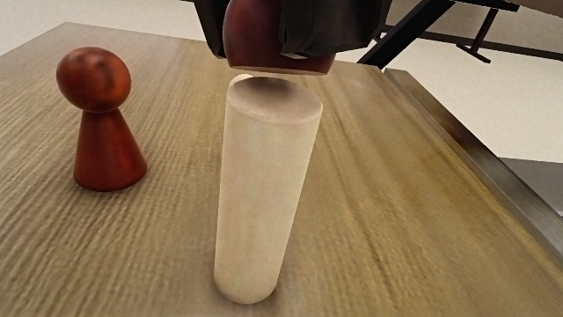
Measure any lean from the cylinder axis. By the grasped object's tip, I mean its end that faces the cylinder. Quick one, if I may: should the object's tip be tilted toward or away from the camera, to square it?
Away
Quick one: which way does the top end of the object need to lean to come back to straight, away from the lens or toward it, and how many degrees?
Toward the lens, 23.0°
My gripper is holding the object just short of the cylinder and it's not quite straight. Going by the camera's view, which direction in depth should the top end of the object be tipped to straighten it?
Toward the camera
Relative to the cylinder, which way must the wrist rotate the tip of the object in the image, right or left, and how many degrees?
Left, 5.7 degrees
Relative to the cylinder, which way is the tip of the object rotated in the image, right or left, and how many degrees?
Right, 5.7 degrees
